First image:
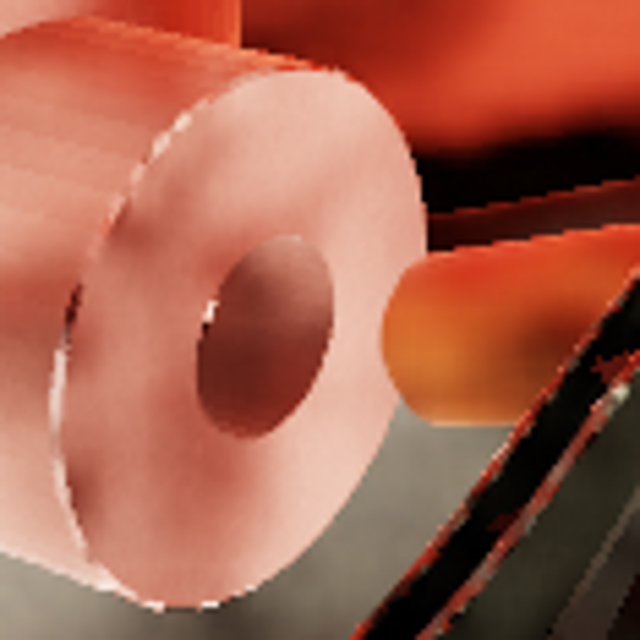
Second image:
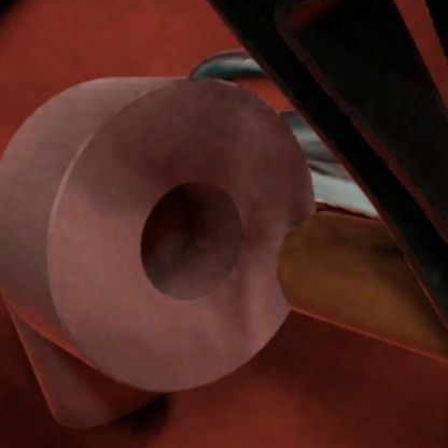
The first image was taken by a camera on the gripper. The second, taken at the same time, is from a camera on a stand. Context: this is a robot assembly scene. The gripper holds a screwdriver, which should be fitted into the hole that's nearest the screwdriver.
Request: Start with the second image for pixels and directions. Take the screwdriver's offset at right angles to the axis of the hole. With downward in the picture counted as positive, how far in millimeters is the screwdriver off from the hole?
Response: -2.1 mm

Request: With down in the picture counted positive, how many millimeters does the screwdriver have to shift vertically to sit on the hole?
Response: 2.1 mm

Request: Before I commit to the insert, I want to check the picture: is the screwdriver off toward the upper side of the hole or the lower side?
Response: It's off toward the upper side in the picture.

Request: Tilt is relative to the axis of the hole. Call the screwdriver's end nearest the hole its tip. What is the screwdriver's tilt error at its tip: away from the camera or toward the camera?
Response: The tip is off by 19.6° toward the camera.

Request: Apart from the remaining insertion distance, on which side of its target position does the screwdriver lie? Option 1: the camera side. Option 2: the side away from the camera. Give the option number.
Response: 2
